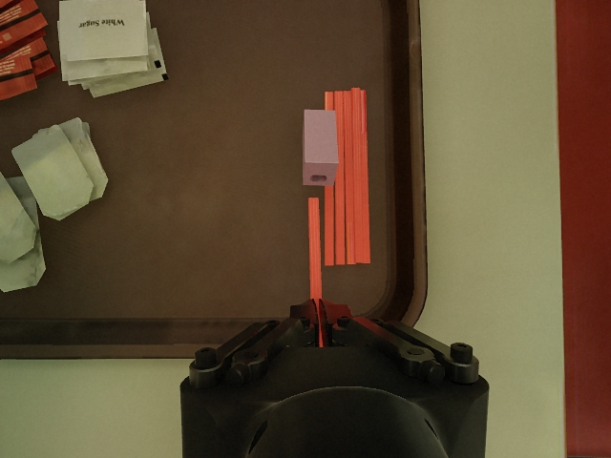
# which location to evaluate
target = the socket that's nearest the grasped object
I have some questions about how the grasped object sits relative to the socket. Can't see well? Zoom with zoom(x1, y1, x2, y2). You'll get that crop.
zoom(250, 170, 350, 270)
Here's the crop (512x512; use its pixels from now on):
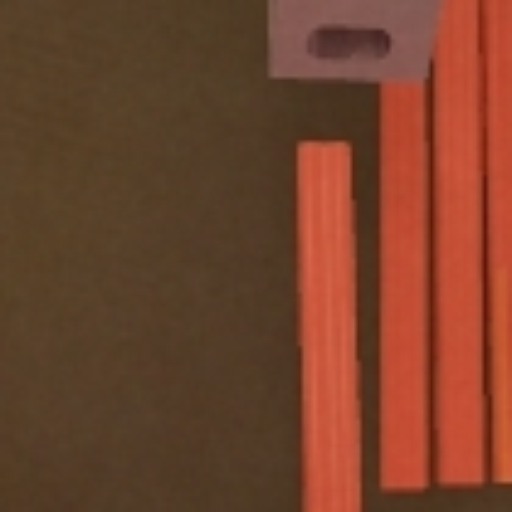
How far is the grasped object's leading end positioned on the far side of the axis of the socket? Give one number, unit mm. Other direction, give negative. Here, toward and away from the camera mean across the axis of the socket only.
7.8
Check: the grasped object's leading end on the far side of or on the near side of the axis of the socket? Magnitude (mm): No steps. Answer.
Far side, 7.8 mm
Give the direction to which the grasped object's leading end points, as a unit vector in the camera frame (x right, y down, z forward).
[-0.02, -0.96, 0.26]
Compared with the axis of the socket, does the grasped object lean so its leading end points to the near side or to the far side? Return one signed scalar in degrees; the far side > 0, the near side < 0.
-13.6
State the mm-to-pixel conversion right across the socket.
8.1
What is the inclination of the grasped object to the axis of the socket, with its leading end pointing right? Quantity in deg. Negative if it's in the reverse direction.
0.0
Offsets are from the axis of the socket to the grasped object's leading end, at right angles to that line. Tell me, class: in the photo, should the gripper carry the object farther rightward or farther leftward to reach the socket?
It should carry it farther rightward.
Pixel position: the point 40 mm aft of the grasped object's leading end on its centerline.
(332, 464)
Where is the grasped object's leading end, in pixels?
(323, 146)
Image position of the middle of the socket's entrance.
(348, 44)
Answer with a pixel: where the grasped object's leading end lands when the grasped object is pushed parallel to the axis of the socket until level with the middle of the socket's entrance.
(322, 81)
